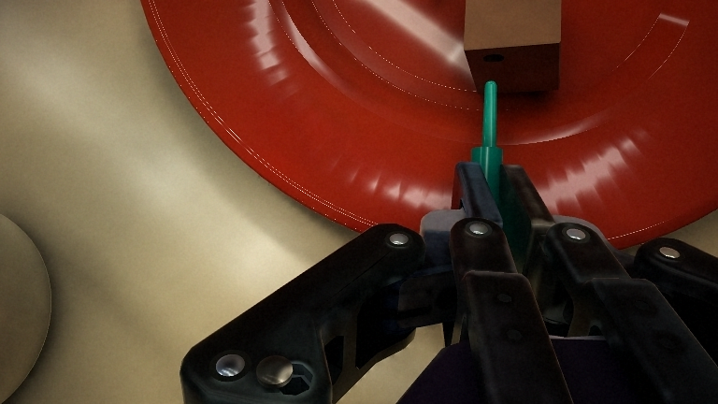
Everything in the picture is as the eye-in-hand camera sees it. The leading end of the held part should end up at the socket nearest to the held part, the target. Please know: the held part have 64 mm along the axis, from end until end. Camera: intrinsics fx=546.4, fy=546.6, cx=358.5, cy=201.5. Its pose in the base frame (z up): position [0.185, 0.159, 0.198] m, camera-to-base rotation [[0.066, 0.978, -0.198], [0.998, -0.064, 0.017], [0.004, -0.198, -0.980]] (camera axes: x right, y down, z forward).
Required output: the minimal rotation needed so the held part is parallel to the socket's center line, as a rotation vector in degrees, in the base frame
[-1, -5, -2]
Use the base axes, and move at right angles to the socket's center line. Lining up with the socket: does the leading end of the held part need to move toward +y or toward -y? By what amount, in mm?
+y, 1.0 mm
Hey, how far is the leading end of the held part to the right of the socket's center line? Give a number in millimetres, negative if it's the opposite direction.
-0.5
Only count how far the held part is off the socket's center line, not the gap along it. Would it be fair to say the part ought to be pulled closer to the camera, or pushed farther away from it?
pushed
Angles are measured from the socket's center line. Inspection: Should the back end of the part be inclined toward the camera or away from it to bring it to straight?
The back end should be inclined 6° toward the camera.
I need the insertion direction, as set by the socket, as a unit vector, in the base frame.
[-0.99, 0.15, 0.00]
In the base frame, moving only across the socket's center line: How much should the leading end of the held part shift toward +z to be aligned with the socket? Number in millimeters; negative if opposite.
-2.1
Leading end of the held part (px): (490, 81)
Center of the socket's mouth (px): (493, 58)
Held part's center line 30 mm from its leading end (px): (488, 175)
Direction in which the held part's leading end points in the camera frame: [0.05, -0.99, 0.11]
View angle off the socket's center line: 63°
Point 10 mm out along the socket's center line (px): (492, 87)
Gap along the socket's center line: 9.2 mm
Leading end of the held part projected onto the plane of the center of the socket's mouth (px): (492, 54)
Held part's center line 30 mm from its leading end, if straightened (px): (487, 173)
